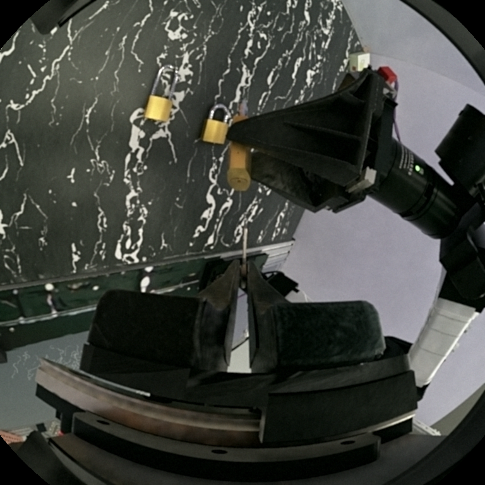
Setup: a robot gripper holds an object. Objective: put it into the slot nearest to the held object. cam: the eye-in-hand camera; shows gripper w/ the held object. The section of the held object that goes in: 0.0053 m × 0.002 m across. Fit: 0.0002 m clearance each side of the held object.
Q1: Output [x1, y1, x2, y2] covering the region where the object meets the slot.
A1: [190, 160, 330, 300]
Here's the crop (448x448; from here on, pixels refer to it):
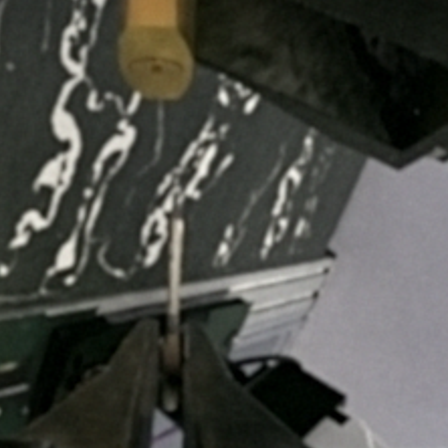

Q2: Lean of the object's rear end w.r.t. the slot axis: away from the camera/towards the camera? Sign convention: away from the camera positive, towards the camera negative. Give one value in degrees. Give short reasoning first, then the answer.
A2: If it were straight, the object would be seen about 83° from end-on
It's seen about 90° from end-on
Its rear end leans 90 - 83 = 7° away from the camera, so its leading end points towards the camera
Answer: 7

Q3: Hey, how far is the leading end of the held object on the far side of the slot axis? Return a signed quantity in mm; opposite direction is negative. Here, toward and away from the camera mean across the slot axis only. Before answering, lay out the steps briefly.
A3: Leading end at (176, 211), slot at (156, 68)
Gap along the axis ≈ 31.4 mm
Pushed straight in, it lands at (183, 67)
Its miss has a component of 3.2 px towards the camera
Scale that way ≈ 1.48 px/mm
Offset = 3.2 / 1.48 = 2.2 mm
Answer: -2.2

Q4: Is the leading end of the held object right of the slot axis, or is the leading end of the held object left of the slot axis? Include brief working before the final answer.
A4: Leading end at (176, 211), slot at (156, 68)
Gap along the axis ≈ 31.4 mm
Pushed straight in, it lands at (183, 67)
Its miss has a component of 27.7 px right
Scale that way ≈ 4.64 px/mm
Offset = 27.7 / 4.64 = 6.0 mm
Answer: Right

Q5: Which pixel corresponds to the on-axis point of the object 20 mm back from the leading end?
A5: (172, 307)

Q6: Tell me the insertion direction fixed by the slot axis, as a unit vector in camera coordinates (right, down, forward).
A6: [0.05, -1.00, 0.04]

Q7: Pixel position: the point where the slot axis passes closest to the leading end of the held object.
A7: (148, 211)
